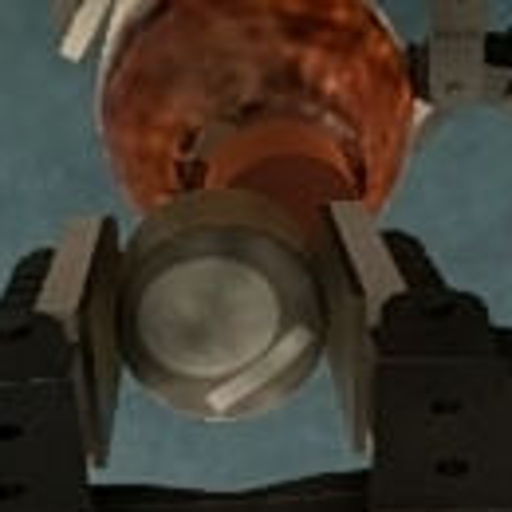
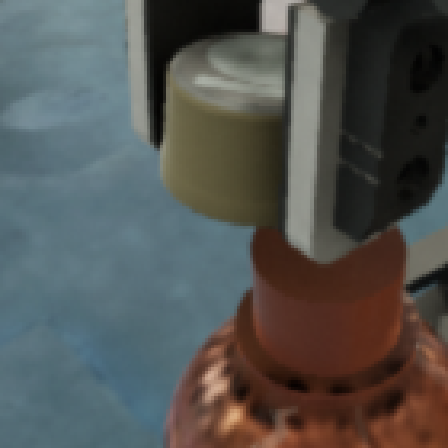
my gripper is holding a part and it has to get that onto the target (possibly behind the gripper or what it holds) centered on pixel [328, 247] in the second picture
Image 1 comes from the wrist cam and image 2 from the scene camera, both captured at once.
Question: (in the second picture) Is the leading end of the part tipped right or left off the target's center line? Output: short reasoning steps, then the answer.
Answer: Leading end at (259, 172)
10 mm back along its center line: (263, 115)
If it were straight, that would be at (257, 119)
The difference has a component of 5.7 px right
At about 6.64 px/mm, that's 5.7 / 6.64 = 0.9 mm
Its tail end leans asin(0.9 / 10) = 5° that way, so its leading end points left
Answer: left

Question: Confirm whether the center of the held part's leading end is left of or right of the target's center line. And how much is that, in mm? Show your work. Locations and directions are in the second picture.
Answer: Leading end at (259, 172), target at (328, 247)
Gap along the axis ≈ 10.2 mm
Pushed straight on, it lands at (261, 223)
Its miss has a component of 67.5 px left
Scale that way ≈ 6.2 px/mm
Offset = 67.5 / 6.2 = 10.9 mm
Answer: 10.9 mm left

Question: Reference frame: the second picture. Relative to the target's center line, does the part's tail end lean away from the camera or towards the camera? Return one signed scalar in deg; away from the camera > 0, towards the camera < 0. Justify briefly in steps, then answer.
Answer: If it were straight, the part would be seen about 53° from end-on
It's seen about 59° from end-on
Its tail end leans 59 - 53 = 6° away from the camera, so its leading end points towards the camera
Answer: 6

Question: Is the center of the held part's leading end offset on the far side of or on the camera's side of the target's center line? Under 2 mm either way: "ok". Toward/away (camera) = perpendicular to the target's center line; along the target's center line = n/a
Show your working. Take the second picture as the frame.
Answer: The second picture: leading end at (259, 172), target at (328, 247)
The first picture: leading end at (219, 284), target at (288, 226)
Let g be the gap along the axis, d the offset away from the second picture's camera, and s the offset to the right in the second picture
s ≈ -10.9 mm
In the second picture it looks 11.3 mm out along the axis: 0.74 g + 0.67 d + 0.03 s = 11.3
In the first picture it looks 5.6 mm out along the axis: 0.43 g - 0.74 d - 0.51 s = 5.6
Solving: g = 10.3 mm, d = 5.9 mm
Answer: far side
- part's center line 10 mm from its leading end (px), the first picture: (221, 307)
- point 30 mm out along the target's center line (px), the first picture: (315, 319)
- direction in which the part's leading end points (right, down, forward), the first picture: [-0.04, -0.07, 1.00]
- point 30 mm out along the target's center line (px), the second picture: (333, 84)
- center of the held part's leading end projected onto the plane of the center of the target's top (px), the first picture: (215, 254)
